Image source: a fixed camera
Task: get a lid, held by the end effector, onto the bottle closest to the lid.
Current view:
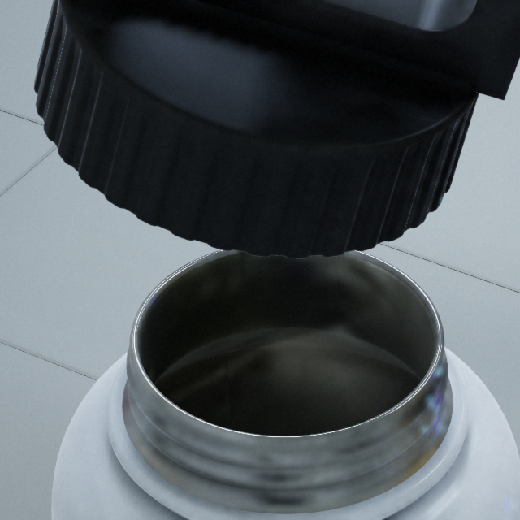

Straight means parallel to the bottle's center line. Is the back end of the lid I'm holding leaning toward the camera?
Yes.

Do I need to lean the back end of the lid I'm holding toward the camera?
No.

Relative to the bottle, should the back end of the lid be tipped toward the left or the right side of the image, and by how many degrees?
Toward the left side, 13 degrees

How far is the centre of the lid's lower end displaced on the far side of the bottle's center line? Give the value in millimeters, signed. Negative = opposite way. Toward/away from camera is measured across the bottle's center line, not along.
-14

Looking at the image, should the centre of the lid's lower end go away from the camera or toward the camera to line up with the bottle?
away
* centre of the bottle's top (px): (287, 333)
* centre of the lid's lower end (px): (247, 119)
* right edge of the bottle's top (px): (446, 330)
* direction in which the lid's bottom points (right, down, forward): [-0.24, 0.75, 0.62]
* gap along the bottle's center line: 57 mm
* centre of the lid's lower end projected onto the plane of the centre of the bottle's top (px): (253, 385)
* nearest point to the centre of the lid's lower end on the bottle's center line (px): (284, 70)
